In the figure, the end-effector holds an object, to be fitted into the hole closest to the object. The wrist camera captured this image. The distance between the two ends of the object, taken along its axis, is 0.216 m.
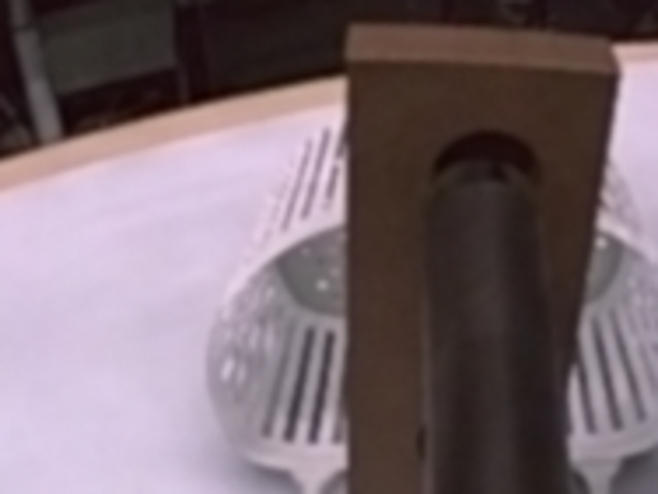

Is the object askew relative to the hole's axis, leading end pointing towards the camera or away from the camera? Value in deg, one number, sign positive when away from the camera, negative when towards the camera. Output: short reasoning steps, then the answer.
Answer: If it were straight, the object would be seen about 27° from end-on
It's seen about 31° from end-on
Its tail end leans 31 - 27 = 4° away from the camera, so its leading end points towards the camera
=> -4
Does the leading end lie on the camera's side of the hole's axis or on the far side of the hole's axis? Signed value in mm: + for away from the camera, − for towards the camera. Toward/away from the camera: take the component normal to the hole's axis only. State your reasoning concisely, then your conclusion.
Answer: Leading end at (480, 203), hole at (487, 179)
Gap along the axis ≈ 17.3 mm
Pushed straight in, it lands at (475, 162)
Its miss has a component of 18.6 px towards the camera
Scale that way ≈ 4.8 px/mm
Offset = 18.6 / 4.8 = 3.9 mm
=> -3.9
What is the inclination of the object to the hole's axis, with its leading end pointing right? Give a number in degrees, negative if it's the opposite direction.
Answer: 1
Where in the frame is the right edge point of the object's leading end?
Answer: (537, 198)
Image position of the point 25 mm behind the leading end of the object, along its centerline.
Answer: (487, 286)
